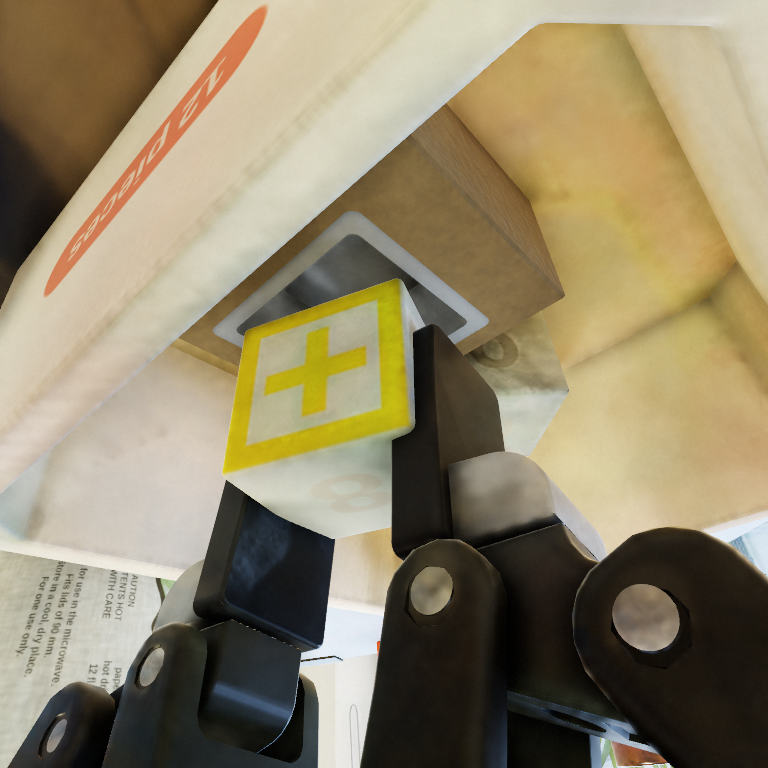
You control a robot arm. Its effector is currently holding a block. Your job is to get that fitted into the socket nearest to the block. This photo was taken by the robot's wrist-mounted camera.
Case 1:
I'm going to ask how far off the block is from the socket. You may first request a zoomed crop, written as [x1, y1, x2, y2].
[140, 120, 540, 520]
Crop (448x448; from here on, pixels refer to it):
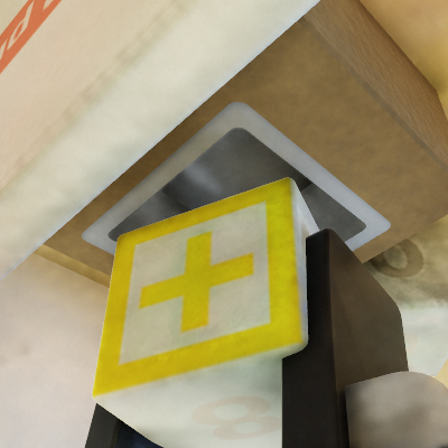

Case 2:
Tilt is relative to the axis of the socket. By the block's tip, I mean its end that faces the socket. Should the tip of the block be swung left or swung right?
It should be swung left.

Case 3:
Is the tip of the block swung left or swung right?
It's swung right.

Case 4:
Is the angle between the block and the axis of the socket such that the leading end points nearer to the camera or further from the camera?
Further

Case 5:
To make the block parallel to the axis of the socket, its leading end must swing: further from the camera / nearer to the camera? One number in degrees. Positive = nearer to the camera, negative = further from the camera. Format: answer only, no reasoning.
+2

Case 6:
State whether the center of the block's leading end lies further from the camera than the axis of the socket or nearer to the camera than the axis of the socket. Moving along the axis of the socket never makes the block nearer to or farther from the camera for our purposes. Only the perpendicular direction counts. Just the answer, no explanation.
Further

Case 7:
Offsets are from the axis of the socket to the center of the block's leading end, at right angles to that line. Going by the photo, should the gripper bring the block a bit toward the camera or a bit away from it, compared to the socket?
A bit toward the camera, 5 mm.

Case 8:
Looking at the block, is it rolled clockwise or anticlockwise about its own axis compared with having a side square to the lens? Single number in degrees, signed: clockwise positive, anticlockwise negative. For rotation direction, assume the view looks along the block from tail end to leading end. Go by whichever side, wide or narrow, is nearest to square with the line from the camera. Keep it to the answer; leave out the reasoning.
-23

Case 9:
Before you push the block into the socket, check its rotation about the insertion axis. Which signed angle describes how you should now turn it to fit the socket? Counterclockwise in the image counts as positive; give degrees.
+21°

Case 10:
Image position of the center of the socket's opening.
(239, 231)

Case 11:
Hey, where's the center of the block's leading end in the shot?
(240, 261)

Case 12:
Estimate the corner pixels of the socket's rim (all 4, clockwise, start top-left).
(103, 235), (238, 123), (370, 227), (240, 306)

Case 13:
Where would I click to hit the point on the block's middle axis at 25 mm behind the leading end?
(243, 396)

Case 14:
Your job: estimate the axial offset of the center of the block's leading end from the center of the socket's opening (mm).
2 mm

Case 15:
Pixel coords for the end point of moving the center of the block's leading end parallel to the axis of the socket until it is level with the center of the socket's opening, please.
(239, 251)
